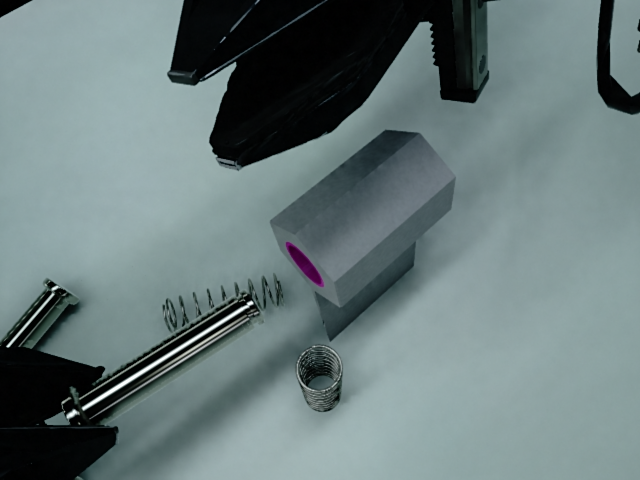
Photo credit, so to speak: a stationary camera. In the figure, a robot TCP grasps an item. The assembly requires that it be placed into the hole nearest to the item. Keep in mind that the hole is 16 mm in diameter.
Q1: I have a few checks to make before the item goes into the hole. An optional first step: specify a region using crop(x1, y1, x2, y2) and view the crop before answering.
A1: crop(100, 160, 340, 400)
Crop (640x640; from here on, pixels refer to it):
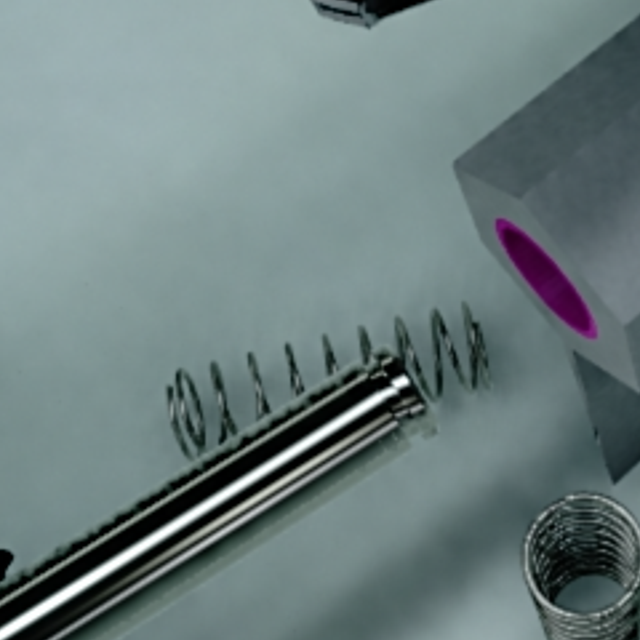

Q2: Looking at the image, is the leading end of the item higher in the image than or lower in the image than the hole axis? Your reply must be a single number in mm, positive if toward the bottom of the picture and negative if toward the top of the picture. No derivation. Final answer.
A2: -0.3

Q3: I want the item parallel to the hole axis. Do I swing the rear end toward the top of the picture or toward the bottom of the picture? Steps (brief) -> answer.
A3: Leading end at [415, 385]
30 mm back along its center line: [180, 534]
If it were straight, that would be at [199, 566]
The difference has a component of 37.0 px toward the top of the picture
At about 9.19 px/mm, that's 37.0 / 9.19 = 4.0 mm
Its rear end leans asin(4.0 / 30) = 8° that way, so its leading end points toward the bottom of the picture
Final answer: Down
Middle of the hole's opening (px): [545, 279]
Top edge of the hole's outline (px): [503, 228]
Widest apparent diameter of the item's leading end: 105 px
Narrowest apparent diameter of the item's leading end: 3 px
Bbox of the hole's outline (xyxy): [502, 227, 590, 330]
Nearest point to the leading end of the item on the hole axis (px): [414, 389]
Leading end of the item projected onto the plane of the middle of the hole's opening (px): [549, 273]
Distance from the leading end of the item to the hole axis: 3.5 mm
